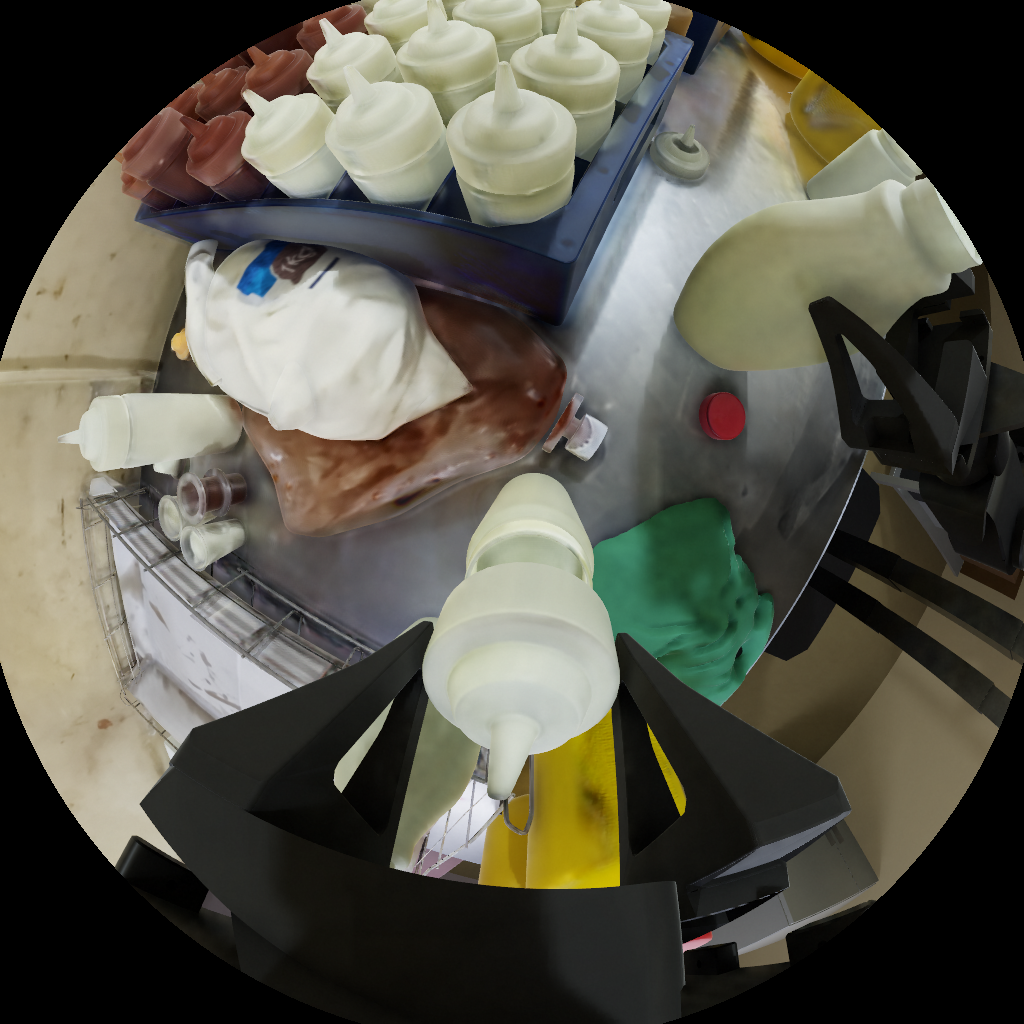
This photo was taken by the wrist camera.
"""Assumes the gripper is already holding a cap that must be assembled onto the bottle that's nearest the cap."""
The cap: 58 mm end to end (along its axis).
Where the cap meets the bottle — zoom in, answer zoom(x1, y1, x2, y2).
zoom(270, 470, 760, 960)
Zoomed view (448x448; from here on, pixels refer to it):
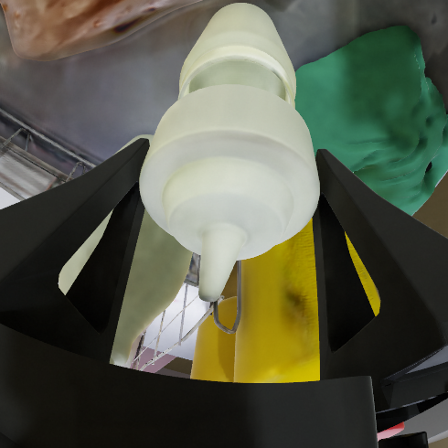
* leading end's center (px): [232, 153]
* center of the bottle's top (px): [235, 112]
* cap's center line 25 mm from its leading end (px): [227, 206]
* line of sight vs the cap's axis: 38.8°
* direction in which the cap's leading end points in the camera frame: [0.08, -0.33, 0.94]
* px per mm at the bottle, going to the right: 2.4
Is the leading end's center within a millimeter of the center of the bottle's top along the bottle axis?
no
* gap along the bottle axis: 28 mm
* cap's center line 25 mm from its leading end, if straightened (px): [228, 199]
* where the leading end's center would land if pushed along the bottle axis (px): [235, 118]
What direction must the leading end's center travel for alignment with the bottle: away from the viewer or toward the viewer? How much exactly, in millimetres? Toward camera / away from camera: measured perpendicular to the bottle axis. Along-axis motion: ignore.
3 mm toward
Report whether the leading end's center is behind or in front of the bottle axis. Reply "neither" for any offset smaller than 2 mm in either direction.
behind
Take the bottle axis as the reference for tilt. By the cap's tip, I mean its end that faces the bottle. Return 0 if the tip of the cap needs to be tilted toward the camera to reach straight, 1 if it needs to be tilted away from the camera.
1
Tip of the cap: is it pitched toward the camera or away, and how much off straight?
Toward, 6.7°
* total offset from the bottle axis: 3 mm
